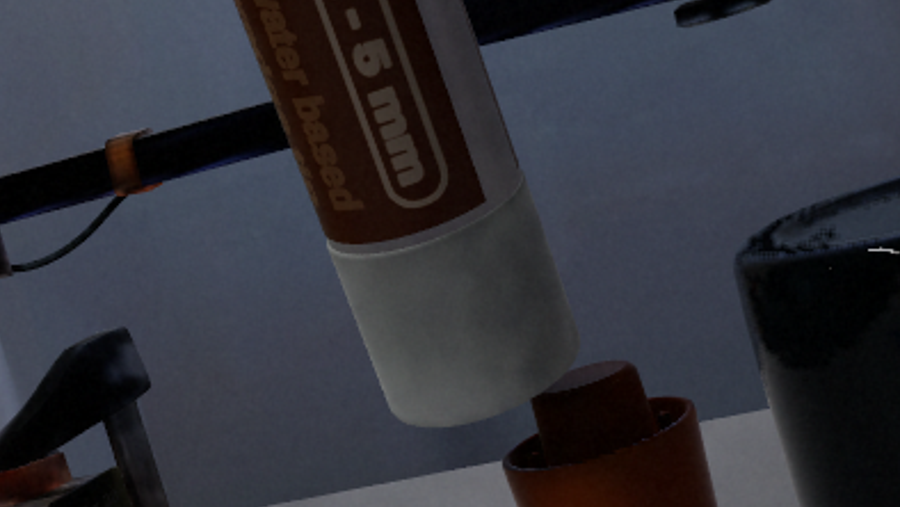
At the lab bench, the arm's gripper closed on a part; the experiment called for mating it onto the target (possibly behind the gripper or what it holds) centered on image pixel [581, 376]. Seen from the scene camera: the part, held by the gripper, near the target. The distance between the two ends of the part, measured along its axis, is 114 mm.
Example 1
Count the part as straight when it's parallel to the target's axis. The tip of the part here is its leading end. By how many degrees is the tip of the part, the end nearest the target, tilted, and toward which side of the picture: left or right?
3° to the right
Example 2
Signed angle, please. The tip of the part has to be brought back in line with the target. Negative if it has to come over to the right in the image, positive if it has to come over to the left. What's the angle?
3°
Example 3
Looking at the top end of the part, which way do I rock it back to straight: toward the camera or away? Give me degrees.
Away from the camera, 15°
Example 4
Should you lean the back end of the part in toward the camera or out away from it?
away
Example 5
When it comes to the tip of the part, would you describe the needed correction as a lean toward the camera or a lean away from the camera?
Toward
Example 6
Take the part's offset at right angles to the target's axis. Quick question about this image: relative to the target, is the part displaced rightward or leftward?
It's displaced leftward.
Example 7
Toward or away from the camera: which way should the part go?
Away from the camera
